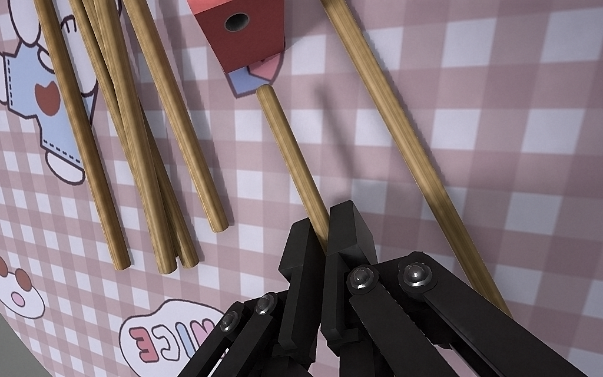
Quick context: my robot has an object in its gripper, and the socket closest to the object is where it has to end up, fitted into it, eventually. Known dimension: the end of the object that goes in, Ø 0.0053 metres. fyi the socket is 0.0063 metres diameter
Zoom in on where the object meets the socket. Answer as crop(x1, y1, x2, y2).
crop(150, 10, 360, 220)
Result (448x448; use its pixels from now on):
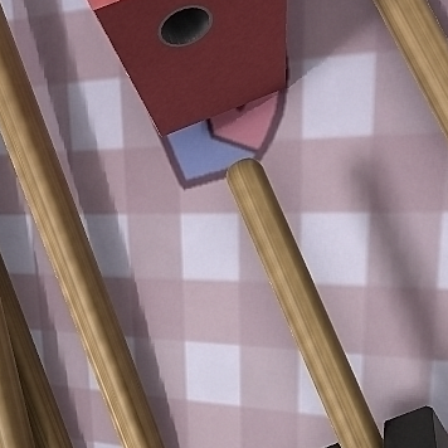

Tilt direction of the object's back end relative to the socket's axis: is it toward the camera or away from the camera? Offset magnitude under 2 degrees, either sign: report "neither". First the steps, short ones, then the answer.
If it were straight, the object would be seen about 70° from end-on
It's seen about 71° from end-on
Its back end leans 71 - 70 = 1° away from the camera, so its leading end points toward the camera
Final answer: neither

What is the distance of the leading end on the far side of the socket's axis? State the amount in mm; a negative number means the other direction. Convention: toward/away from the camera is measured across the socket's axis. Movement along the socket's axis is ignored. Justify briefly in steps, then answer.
Leading end at [240, 164], socket at [185, 26]
Gap along the axis ≈ 16.8 mm
Pushed straight in, it lands at [189, 43]
Its miss has a component of 16.5 px away from the camera
Scale that way ≈ 4.94 px/mm
Offset = 16.5 / 4.94 = 3.3 mm
Final answer: 3.3
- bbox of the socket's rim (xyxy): [161, 7, 209, 44]
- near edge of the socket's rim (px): [178, 10]
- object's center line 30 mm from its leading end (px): [330, 372]
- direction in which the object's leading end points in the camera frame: [-0.40, -0.91, -0.08]
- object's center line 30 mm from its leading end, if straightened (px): [329, 372]
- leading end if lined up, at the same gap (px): [240, 154]
